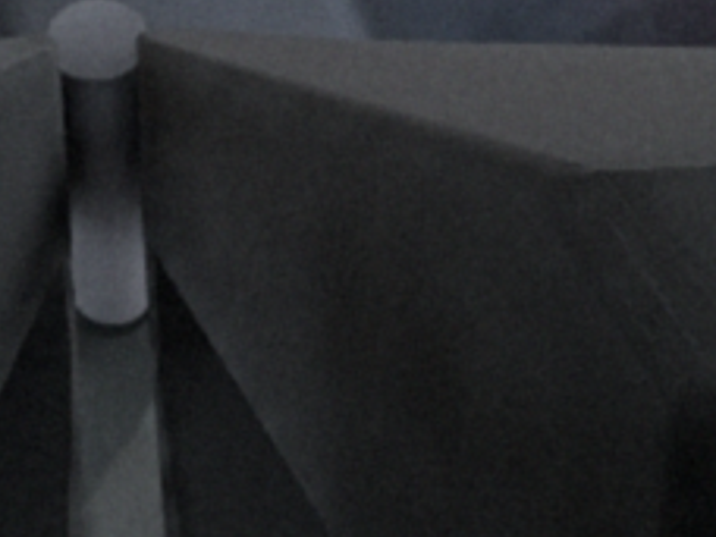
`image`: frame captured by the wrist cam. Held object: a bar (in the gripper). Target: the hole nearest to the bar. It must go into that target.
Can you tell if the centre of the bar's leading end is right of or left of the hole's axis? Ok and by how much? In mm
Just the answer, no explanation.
Right, 0.3 mm
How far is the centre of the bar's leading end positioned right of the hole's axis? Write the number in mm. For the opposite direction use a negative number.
0.3
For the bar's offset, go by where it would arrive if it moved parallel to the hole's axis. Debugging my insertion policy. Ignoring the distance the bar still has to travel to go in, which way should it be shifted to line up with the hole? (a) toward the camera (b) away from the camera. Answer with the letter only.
b
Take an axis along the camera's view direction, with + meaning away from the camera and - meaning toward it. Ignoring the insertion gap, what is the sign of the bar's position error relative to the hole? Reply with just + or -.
-
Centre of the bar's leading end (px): (113, 287)
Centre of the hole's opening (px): (109, 297)
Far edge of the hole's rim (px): (105, 256)
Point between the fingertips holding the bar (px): (101, 149)
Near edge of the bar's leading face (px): (117, 325)
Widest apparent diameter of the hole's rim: 90 px
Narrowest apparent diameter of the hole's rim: 82 px
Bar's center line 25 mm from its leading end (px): (97, 56)
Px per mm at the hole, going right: 15.5
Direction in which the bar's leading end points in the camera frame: [0.05, 0.61, 0.79]
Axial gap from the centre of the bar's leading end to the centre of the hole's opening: 4.8 mm
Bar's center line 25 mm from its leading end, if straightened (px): (91, 62)
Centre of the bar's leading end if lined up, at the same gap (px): (105, 262)
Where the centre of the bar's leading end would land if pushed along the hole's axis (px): (116, 321)
